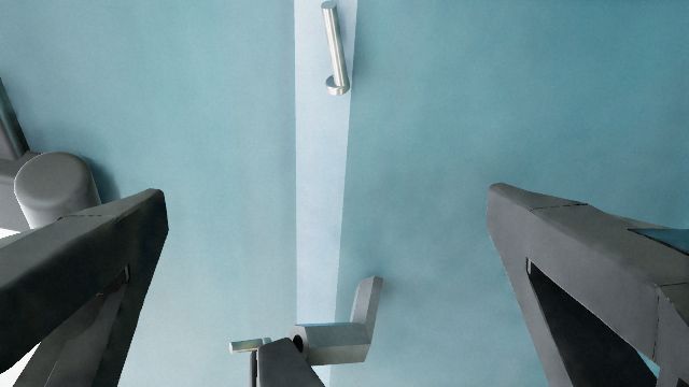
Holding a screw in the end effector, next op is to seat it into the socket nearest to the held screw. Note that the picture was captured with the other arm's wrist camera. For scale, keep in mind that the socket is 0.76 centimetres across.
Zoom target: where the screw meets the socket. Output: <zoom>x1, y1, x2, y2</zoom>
<zoom>220, 277, 330, 387</zoom>
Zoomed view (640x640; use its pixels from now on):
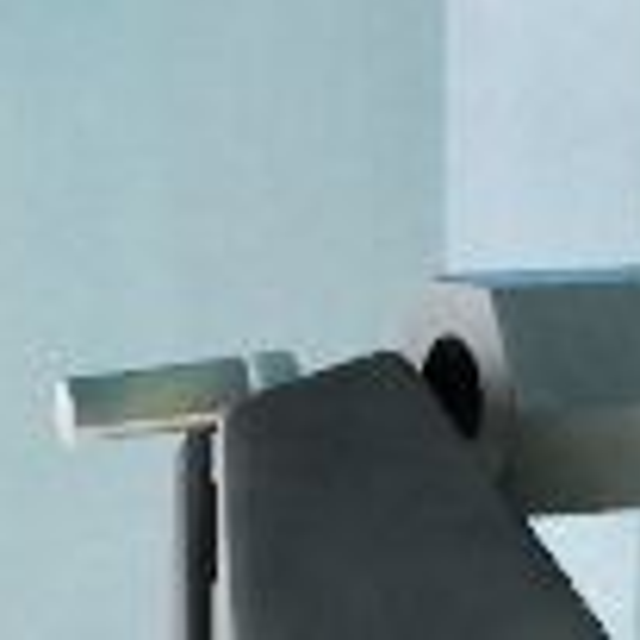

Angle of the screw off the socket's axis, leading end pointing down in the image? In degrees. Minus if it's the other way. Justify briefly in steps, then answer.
Leading end at (295, 405)
10 mm back along its center line: (134, 426)
If it were straight, that would be at (148, 413)
The difference has a component of 11.8 px down in the image
At about 17.23 px/mm, that's 11.8 / 17.23 = 0.7 mm
Its rear end leans asin(0.7 / 10) = 4° that way, so its leading end points up in the image
=> -4

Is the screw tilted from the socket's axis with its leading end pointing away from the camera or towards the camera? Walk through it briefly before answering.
If it were straight, the screw would be seen about 61° from end-on
It's seen about 75° from end-on
Its rear end leans 75 - 61 = 14° away from the camera, so its leading end points towards the camera
=> towards

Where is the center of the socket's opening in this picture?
(450, 397)

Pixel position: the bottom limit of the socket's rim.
(453, 460)

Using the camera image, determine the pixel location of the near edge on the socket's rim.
(483, 395)

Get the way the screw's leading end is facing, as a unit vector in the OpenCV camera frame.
[0.93, -0.05, 0.37]

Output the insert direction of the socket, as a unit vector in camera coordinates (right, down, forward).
[0.82, 0.06, 0.57]

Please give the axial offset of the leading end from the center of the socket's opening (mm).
10.9 mm

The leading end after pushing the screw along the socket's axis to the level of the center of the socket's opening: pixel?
(448, 396)
